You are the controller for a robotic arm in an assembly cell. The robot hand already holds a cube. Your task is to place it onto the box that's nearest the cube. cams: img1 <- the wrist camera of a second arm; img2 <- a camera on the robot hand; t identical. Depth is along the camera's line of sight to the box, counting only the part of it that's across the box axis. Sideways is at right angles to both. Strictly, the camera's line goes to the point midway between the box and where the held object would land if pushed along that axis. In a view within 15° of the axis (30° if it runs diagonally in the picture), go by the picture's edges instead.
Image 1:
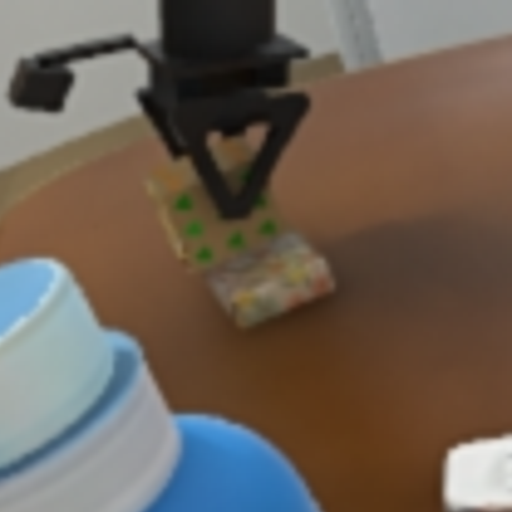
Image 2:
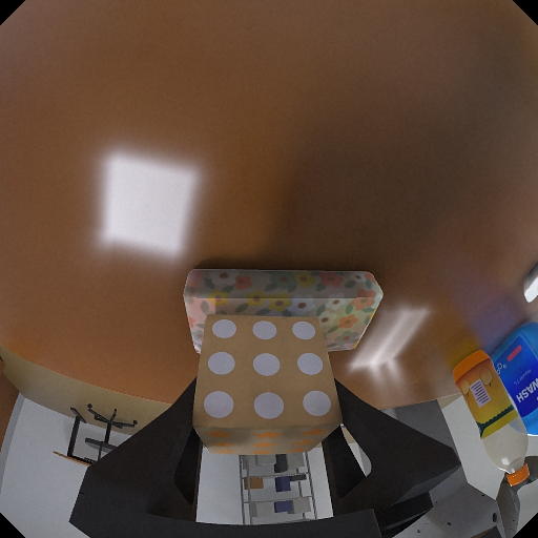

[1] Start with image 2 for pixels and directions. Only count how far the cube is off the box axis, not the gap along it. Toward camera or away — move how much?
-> 5 mm toward the camera.
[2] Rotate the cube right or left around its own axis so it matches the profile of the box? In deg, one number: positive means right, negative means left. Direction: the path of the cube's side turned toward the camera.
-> 0
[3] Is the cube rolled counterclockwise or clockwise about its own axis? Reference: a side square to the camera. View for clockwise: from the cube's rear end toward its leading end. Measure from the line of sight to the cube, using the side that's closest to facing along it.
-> clockwise
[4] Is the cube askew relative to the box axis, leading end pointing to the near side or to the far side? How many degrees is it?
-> far side, 1 degree
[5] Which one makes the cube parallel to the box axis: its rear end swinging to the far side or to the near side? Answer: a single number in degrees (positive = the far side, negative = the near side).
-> 1
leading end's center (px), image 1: (229, 240)
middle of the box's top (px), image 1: (252, 250)
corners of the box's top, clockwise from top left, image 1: (185, 242), (272, 205), (326, 260), (231, 302)
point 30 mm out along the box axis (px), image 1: (237, 209)
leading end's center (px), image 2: (259, 347)
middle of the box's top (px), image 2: (285, 329)
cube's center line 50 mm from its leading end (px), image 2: (263, 435)
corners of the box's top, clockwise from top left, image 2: (182, 293), (386, 293), (355, 350), (195, 355)
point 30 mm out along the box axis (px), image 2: (293, 377)
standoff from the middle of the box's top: 0.6 cm
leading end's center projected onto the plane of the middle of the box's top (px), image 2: (259, 338)
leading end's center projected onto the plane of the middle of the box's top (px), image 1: (232, 248)
